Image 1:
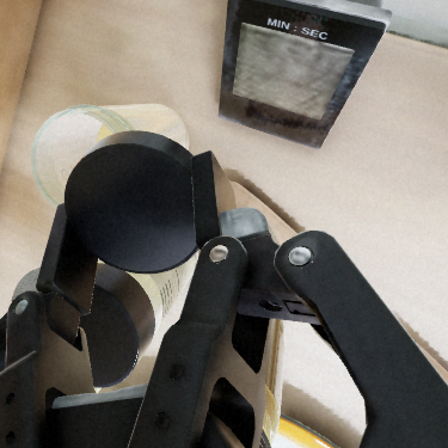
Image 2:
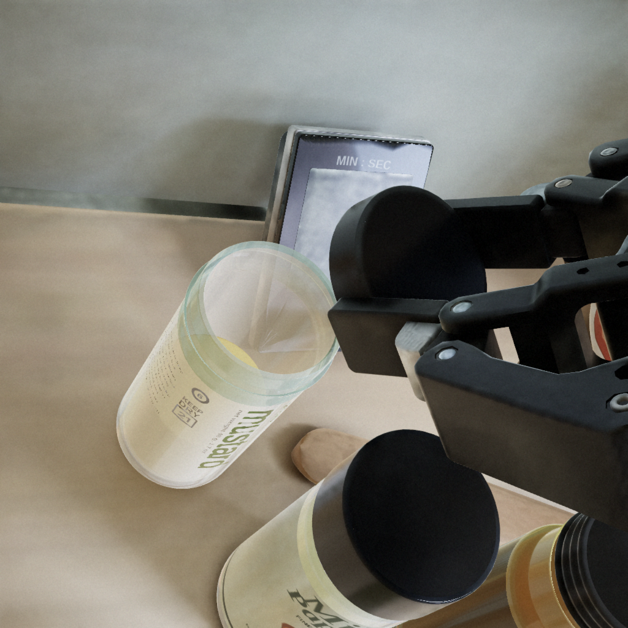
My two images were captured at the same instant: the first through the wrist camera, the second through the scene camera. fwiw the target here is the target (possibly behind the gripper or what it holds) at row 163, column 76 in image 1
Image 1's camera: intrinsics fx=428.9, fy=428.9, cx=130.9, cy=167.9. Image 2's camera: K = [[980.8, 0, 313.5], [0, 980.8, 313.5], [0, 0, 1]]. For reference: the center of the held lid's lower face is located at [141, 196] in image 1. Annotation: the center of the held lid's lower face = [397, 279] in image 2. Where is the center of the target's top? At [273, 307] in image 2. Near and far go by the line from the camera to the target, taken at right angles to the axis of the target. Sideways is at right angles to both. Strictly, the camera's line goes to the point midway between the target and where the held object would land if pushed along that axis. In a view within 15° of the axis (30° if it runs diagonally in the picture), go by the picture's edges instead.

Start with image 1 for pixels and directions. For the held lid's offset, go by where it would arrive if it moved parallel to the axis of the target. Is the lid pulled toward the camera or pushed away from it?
pulled
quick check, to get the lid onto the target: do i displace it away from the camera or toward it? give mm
away from the camera, 27.8 mm
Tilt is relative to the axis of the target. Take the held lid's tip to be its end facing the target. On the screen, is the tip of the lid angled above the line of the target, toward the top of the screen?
Yes
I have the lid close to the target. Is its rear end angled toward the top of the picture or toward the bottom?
Bottom
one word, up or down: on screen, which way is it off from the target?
down
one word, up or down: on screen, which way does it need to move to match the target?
up
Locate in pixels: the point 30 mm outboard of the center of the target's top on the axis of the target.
[34, 176]
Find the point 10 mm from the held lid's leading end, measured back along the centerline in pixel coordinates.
[134, 210]
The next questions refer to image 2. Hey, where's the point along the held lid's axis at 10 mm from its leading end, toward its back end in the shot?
[420, 269]
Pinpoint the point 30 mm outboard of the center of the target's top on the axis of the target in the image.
[313, 256]
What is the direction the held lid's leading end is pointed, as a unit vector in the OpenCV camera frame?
[-0.58, 0.25, 0.78]
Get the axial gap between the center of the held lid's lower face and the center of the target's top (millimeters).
13.9
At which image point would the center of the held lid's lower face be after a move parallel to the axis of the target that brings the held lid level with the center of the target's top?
[376, 301]
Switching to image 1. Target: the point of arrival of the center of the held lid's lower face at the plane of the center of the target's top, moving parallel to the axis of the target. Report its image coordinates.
[154, 189]
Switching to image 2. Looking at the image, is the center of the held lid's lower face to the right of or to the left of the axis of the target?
Right
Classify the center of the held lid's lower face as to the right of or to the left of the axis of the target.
Right
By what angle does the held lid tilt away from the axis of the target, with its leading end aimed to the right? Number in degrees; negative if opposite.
-16
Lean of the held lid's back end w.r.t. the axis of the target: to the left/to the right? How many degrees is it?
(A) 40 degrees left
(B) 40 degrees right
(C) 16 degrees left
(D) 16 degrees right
D
